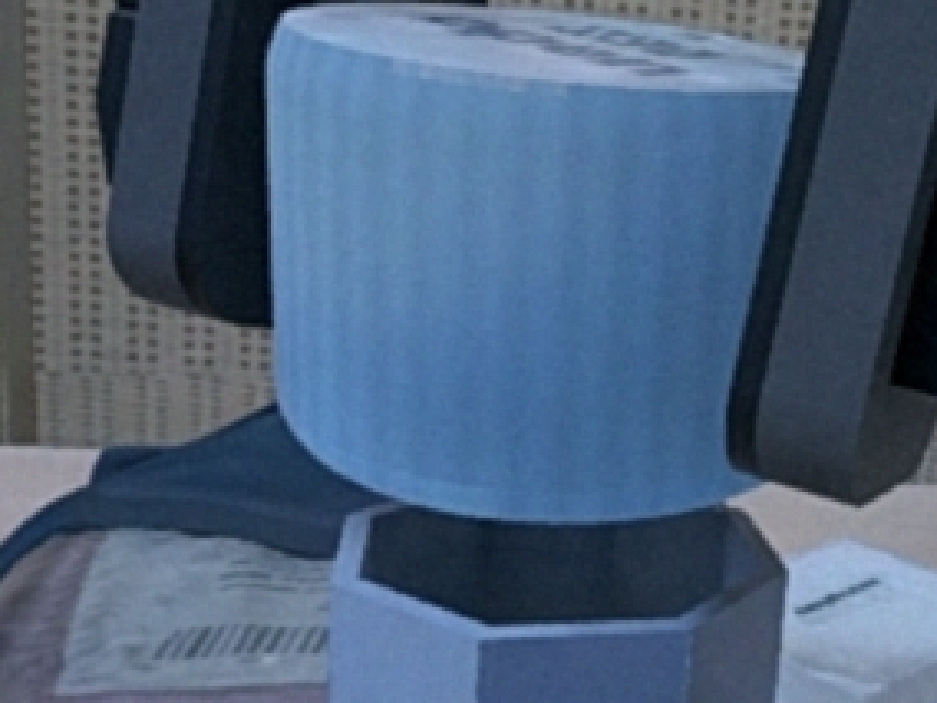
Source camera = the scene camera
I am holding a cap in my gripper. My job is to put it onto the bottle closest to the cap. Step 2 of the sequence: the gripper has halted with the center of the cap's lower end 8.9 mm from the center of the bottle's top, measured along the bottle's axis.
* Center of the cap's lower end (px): (568, 393)
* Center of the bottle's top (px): (565, 542)
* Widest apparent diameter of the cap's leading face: 547 px
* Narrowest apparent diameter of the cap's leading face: 223 px
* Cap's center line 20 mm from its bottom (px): (580, 80)
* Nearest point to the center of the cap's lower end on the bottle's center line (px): (573, 407)
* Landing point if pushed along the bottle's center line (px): (561, 522)
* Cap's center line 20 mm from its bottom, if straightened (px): (586, 77)

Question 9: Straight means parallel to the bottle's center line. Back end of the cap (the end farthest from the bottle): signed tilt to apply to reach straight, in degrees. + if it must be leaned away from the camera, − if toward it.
10°

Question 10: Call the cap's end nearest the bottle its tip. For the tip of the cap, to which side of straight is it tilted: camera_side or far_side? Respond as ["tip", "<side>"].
["tip", "far_side"]

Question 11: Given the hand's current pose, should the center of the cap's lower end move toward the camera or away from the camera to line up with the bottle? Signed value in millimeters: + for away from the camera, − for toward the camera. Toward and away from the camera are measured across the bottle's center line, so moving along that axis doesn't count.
-3.6
